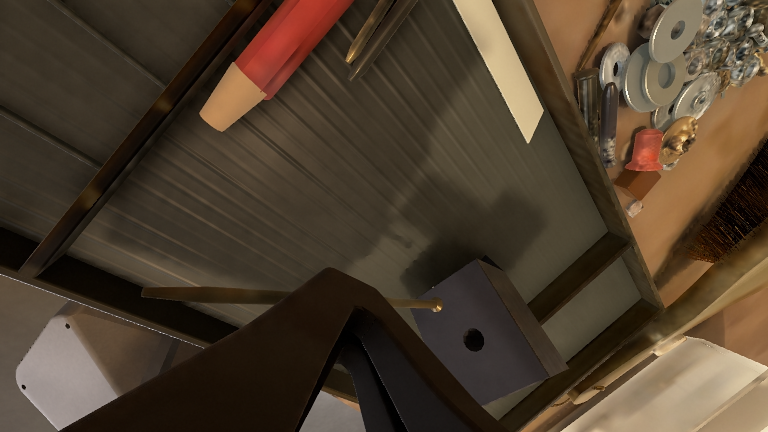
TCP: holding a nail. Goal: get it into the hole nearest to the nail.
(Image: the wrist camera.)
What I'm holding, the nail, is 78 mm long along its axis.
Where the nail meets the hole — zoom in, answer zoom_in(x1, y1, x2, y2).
zoom_in(370, 270, 490, 390)
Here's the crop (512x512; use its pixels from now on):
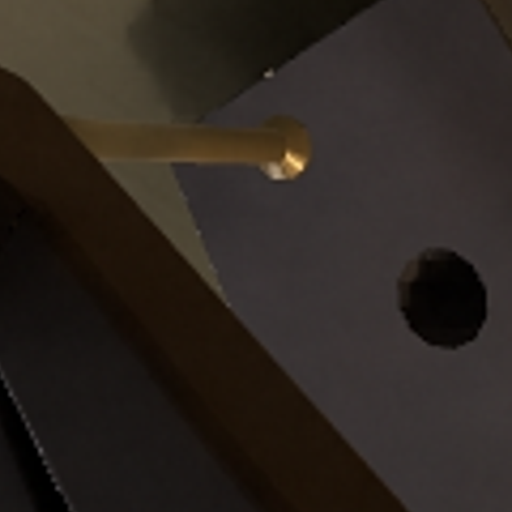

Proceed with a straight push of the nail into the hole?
No. Swing the nail's rear end 3° toward the top of the picture, pivoting on its leading end. Shift the nail 10 mm toward the bottom of the picture and 8 mm to the near side. Then push it straight in.
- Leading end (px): [288, 147]
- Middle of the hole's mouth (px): [441, 297]
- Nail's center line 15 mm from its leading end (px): [175, 143]
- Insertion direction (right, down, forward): [0.62, 0.30, 0.72]
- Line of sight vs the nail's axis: 30°
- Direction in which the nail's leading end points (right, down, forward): [0.64, 0.24, 0.73]
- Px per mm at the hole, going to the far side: 12.7
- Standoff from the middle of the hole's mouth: 10 mm
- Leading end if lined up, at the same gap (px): [384, 299]
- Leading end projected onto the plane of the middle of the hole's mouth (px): [347, 156]
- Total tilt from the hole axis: 3°
